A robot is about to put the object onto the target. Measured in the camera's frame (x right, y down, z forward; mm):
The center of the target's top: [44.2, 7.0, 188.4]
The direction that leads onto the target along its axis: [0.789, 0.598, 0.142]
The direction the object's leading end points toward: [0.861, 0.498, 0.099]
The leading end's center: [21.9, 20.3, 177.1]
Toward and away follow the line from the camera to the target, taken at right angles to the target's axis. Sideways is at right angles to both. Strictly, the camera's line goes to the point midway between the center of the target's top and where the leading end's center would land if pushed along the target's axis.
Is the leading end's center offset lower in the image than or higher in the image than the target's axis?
Lower
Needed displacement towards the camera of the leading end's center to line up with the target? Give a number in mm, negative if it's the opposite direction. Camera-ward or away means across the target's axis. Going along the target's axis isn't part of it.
-10.9
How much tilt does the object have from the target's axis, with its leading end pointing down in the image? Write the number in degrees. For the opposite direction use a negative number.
-7
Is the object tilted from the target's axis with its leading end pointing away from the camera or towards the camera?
Towards
